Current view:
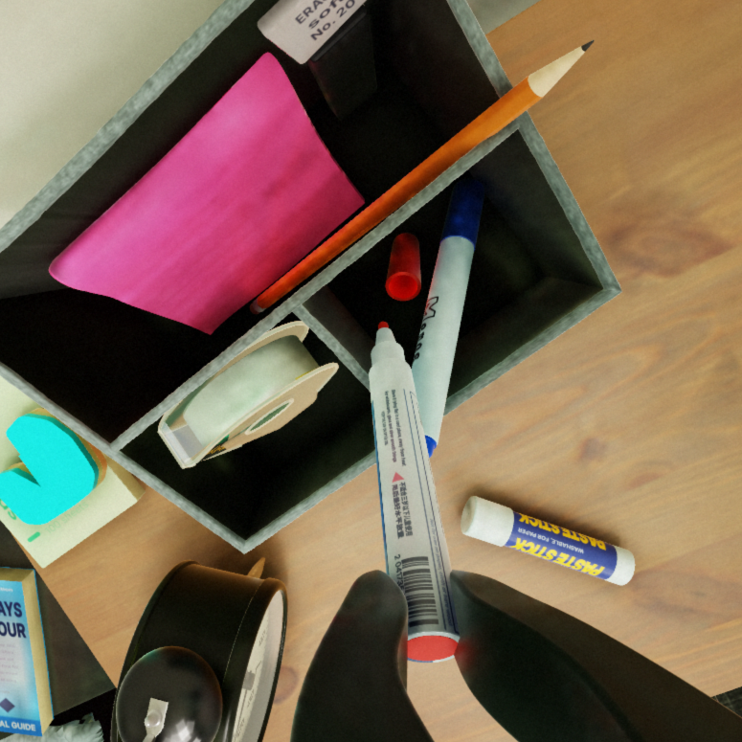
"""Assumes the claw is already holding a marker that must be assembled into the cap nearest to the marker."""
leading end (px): (382, 324)
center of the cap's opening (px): (403, 286)
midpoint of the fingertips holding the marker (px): (418, 597)
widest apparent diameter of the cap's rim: 29 px
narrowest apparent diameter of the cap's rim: 23 px
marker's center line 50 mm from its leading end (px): (396, 416)
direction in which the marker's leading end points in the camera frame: [0.02, -0.65, 0.76]
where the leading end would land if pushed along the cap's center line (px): (387, 281)
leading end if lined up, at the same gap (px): (400, 329)
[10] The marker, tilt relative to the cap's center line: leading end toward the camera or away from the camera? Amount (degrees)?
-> away, 2.0 deg
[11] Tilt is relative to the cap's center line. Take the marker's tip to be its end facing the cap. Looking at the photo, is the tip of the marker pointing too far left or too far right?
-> It's pointing too far left.
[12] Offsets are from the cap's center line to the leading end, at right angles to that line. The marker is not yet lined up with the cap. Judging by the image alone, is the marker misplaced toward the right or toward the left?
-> Toward the left
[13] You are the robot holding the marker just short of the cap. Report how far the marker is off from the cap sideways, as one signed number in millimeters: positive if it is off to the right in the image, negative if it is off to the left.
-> -7 mm
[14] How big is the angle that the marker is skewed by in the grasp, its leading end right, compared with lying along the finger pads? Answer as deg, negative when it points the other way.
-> 1.3
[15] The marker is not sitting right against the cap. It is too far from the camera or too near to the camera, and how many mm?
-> Too near to the camera, by 2 mm.
